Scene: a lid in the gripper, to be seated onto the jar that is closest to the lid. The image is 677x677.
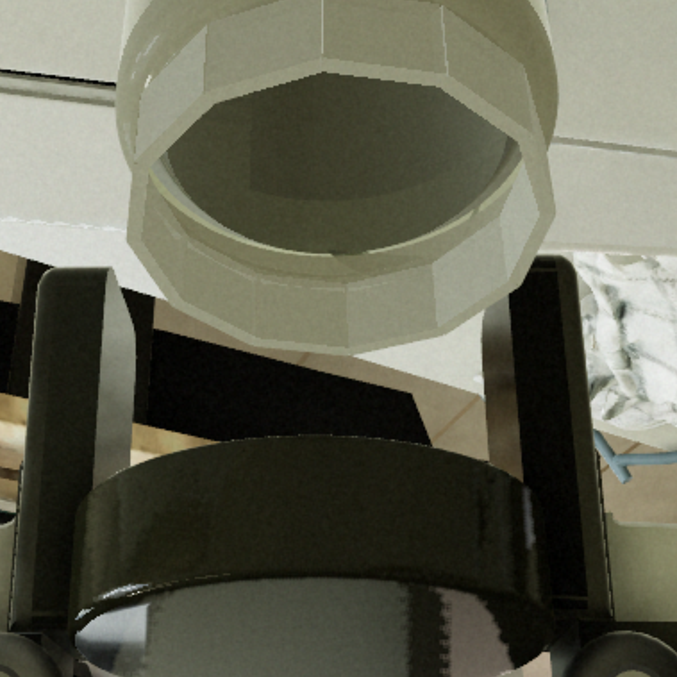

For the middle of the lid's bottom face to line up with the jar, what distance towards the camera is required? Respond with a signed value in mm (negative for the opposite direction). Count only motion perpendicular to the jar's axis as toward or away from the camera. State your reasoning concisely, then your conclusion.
Leading end at (308, 529), jar at (337, 227)
Gap along the axis ≈ 19.1 mm
Pushed straight on, it lands at (307, 369)
Its miss has a component of 141.1 px farther from the camera
Scale that way ≈ 6.5 px/mm
Offset = 141.1 / 6.5 = 21.7 mm
Answer: 21.7

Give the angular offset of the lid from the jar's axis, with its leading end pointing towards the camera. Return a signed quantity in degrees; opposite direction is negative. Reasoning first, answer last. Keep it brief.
If it were straight, the lid would be seen about 61° from end-on
It's seen about 70° from end-on
Its back end leans 70 - 61 = 9° farther from the camera, so its leading end points closer to the camera
Answer: 9

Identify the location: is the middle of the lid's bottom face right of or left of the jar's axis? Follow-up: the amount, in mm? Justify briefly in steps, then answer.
Leading end at (308, 529), jar at (337, 227)
Gap along the axis ≈ 19.1 mm
Pushed straight on, it lands at (307, 369)
Its miss has a component of 31.6 px left
Scale that way ≈ 10.27 px/mm
Offset = 31.6 / 10.27 = 3.1 mm
Answer: left, 3.1 mm

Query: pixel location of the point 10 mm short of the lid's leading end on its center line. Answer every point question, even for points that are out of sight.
(309, 631)

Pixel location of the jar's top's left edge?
(125, 231)

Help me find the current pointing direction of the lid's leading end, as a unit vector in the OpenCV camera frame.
[0.00, -0.90, 0.43]

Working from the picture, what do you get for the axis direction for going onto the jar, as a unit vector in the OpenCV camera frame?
[0.02, -0.83, 0.56]

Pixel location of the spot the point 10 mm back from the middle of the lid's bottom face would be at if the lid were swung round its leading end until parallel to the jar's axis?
(308, 625)
